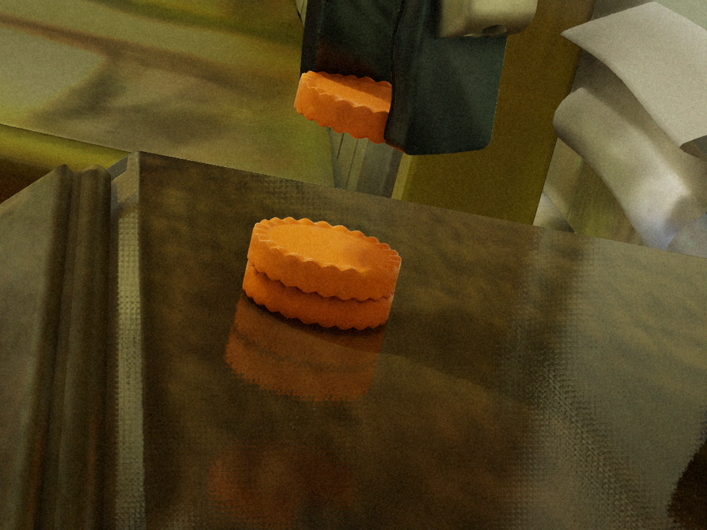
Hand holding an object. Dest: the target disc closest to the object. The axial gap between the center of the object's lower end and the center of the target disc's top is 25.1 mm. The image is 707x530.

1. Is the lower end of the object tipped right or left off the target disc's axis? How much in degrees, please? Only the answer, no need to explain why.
1° left
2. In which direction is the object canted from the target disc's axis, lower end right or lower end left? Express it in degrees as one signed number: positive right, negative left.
-1
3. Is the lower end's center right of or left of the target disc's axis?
Right
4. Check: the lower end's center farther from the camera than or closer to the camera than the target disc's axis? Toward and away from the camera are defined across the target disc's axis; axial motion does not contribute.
Farther
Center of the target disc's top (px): (328, 242)
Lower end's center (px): (367, 124)
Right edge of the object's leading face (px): (441, 143)
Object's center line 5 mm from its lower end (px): (373, 102)
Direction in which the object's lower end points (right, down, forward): [-0.24, 0.93, 0.28]
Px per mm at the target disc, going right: 4.8
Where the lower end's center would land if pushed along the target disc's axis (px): (340, 237)
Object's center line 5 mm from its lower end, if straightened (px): (372, 102)
